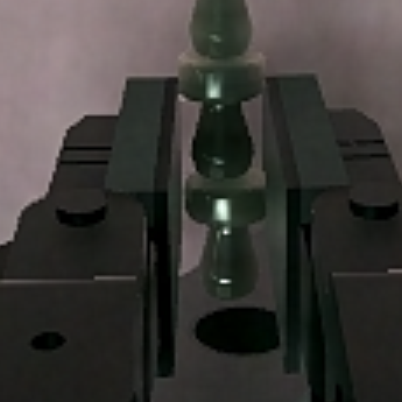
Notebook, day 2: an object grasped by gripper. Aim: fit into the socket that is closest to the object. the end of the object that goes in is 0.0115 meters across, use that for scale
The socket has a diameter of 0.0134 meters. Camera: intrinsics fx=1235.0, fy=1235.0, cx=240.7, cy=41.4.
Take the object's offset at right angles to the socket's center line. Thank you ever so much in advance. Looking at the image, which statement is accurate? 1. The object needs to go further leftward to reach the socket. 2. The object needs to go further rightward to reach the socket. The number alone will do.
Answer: 2
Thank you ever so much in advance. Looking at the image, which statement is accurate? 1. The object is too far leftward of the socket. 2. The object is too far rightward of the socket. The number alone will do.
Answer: 1
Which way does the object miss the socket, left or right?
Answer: left
